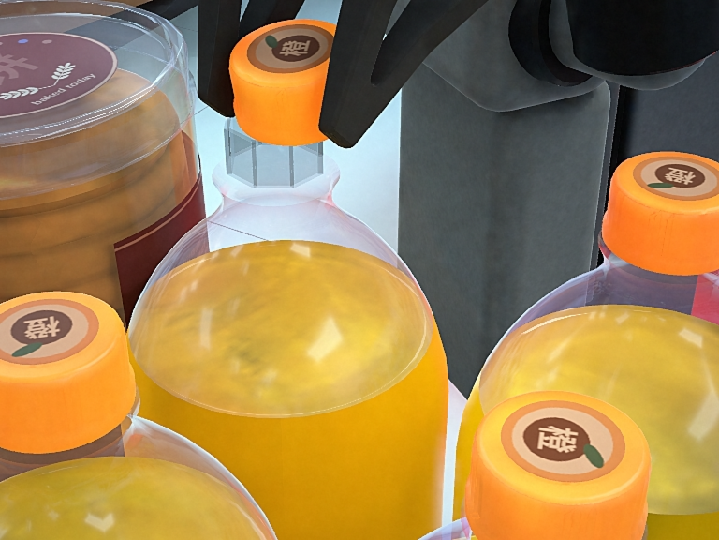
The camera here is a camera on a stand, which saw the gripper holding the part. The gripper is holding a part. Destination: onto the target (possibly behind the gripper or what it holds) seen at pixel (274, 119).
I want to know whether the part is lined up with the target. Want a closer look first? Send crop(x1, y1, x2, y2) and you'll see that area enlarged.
crop(100, 0, 390, 290)
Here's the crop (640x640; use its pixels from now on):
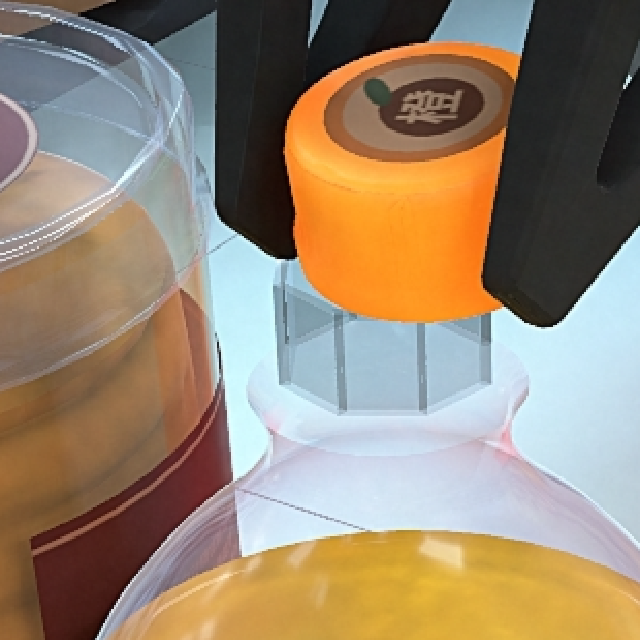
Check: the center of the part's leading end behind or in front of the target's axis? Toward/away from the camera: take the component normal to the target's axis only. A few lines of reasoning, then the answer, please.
Leading end at [441, 235], target at [383, 264]
Gap along the axis ≈ 7.3 mm
Pushed straight on, it lands at [443, 295]
Its miss has a component of 32.9 px toward the viewer
Scale that way ≈ 4.05 px/mm
Offset = 32.9 / 4.05 = 8.1 mm
=> in front
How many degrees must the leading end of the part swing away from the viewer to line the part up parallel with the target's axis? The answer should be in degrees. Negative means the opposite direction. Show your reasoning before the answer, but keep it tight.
If it were straight, the part would be seen about 64° from end-on
It's seen about 56° from end-on
Its back end leans 64 - 56 = 8° toward the viewer, so its leading end points away from the viewer
=> -8
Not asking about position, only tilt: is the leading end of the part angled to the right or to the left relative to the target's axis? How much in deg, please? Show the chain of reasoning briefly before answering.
Leading end at [441, 235]
10 mm back along its center line: [429, 158]
If it were straight, that would be at [439, 151]
The difference has a component of 10.3 px to the left
At about 9.33 px/mm, that's 10.3 / 9.33 = 1.1 mm
Its back end leans asin(1.1 / 10) = 6° that way, so its leading end points to the right
=> right, 6°
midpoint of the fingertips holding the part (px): [381, 277]
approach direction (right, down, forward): [0.00, 0.84, 0.55]
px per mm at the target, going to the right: 8.8
